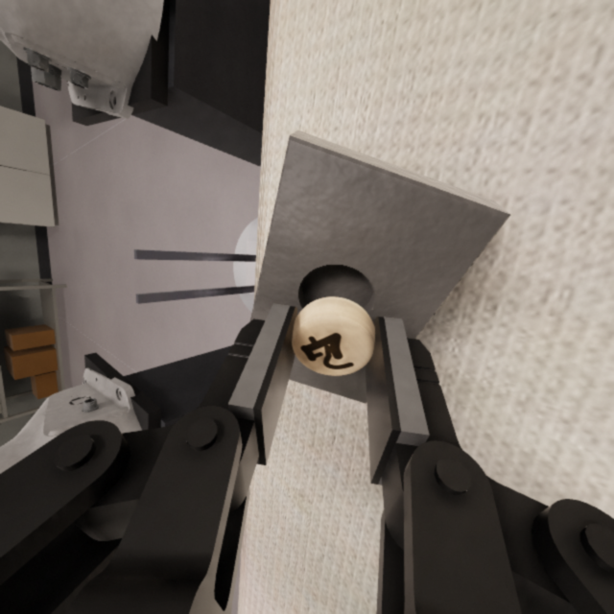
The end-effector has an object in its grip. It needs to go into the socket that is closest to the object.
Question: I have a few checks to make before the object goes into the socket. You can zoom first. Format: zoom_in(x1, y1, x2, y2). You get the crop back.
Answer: zoom_in(290, 250, 420, 380)
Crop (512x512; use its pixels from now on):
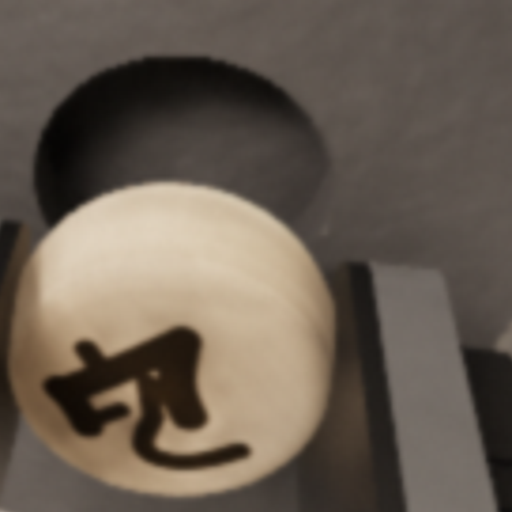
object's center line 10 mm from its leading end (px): (166, 384)
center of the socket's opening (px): (180, 188)
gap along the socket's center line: 11.5 mm
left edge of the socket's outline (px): (33, 170)
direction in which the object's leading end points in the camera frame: [0.13, -0.58, 0.80]
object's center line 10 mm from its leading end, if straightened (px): (163, 386)
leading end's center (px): (173, 297)
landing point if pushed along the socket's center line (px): (184, 213)
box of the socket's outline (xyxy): [33, 56, 332, 302]

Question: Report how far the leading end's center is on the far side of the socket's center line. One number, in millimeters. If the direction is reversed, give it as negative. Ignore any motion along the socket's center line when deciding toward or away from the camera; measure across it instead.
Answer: 2.6
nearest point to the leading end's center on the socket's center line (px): (169, 272)
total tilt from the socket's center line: 2 degrees
